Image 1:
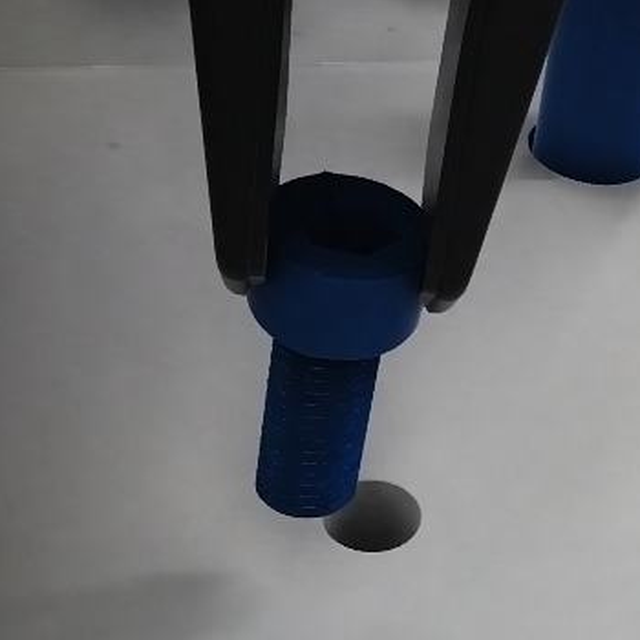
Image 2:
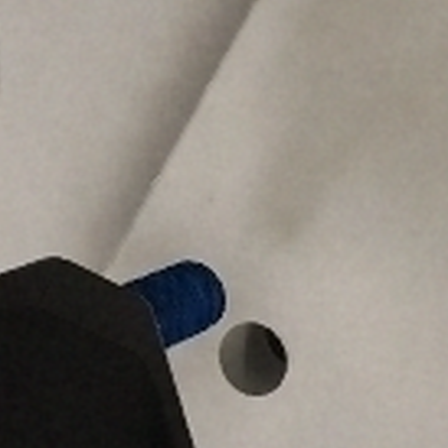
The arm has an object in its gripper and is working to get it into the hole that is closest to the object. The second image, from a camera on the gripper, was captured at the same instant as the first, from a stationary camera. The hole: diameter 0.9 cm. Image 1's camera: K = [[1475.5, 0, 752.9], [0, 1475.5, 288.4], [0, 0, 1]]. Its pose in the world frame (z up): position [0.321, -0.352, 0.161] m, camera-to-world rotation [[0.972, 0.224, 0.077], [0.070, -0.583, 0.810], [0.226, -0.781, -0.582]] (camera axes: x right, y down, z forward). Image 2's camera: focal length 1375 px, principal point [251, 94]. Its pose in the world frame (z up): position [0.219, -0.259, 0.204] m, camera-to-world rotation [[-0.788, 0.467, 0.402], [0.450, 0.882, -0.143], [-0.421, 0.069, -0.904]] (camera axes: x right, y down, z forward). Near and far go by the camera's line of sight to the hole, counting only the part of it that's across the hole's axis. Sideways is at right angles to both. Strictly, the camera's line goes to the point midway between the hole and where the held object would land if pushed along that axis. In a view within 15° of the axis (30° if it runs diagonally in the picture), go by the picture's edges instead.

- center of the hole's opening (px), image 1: [371, 514]
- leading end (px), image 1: [305, 485]
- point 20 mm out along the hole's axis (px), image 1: [389, 354]
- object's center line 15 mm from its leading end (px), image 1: [329, 354]
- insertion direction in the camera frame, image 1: [-0.23, 0.78, 0.58]
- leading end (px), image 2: [194, 295]
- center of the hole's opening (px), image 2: [252, 359]
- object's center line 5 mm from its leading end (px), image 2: [171, 305]
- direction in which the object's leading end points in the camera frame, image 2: [0.48, -0.10, 0.87]
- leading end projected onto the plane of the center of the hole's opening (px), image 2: [240, 275]
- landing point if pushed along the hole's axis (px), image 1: [299, 582]

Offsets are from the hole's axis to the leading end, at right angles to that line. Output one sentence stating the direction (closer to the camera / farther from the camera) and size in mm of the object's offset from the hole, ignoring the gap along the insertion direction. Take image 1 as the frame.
The object is 8.6 mm closer to the camera.

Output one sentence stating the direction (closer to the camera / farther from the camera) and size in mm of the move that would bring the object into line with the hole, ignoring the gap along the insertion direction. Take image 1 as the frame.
Move it 8.6 mm farther from the camera.

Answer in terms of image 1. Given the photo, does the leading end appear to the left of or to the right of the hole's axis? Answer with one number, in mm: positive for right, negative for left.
-5.9

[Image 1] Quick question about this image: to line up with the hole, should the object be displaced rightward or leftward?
It should be displaced rightward.

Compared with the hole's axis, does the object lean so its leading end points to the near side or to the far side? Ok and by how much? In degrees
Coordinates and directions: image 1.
1° to the far side

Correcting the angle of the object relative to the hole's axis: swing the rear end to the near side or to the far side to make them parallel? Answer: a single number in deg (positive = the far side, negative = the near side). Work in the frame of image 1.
1

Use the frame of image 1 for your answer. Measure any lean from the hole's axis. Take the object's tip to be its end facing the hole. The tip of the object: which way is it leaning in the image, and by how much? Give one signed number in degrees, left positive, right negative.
4°

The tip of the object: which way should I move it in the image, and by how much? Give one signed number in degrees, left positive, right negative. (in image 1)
-4°

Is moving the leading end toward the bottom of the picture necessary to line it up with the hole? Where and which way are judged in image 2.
yes
